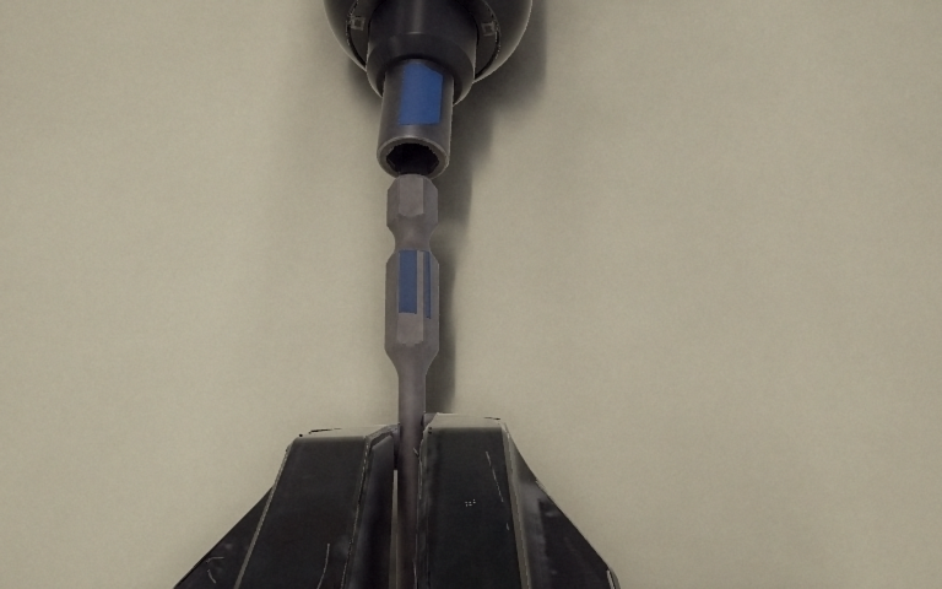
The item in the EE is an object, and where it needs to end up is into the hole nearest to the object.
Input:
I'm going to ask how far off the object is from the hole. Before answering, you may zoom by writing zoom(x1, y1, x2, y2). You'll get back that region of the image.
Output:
zoom(290, 140, 570, 420)
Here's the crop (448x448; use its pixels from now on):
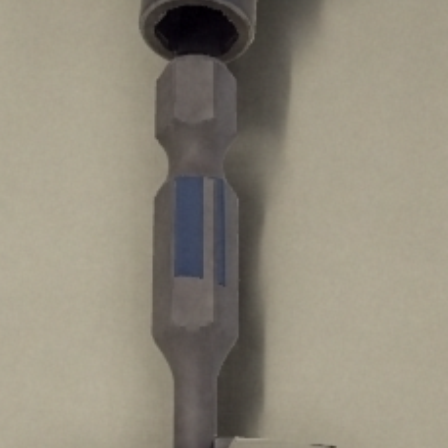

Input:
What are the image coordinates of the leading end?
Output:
[196, 70]

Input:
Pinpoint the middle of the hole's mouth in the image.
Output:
[196, 32]

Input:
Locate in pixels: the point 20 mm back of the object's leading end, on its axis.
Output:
[195, 276]

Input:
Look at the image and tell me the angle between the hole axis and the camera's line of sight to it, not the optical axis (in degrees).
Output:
51 deg

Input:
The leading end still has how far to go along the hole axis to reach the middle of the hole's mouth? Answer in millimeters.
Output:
3 mm

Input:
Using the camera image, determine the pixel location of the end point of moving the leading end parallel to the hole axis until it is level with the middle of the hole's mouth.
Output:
[198, 45]

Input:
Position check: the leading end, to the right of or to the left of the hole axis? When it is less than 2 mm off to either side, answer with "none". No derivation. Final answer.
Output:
none

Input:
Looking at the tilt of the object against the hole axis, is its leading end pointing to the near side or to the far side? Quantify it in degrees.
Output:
near side, 5 deg

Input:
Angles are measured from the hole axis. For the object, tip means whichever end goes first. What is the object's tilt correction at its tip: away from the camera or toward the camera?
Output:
The tip needs 5° away from the camera.

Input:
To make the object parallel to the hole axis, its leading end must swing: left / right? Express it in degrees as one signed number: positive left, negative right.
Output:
-4

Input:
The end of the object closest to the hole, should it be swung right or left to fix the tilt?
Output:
It should be swung right.

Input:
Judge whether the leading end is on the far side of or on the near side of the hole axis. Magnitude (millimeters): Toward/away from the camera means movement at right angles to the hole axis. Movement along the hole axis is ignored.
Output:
far side, 2 mm

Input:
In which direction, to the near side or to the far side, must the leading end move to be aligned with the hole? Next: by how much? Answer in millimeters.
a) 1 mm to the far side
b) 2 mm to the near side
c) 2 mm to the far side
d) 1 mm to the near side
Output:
b

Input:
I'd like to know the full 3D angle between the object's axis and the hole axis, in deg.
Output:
7 deg
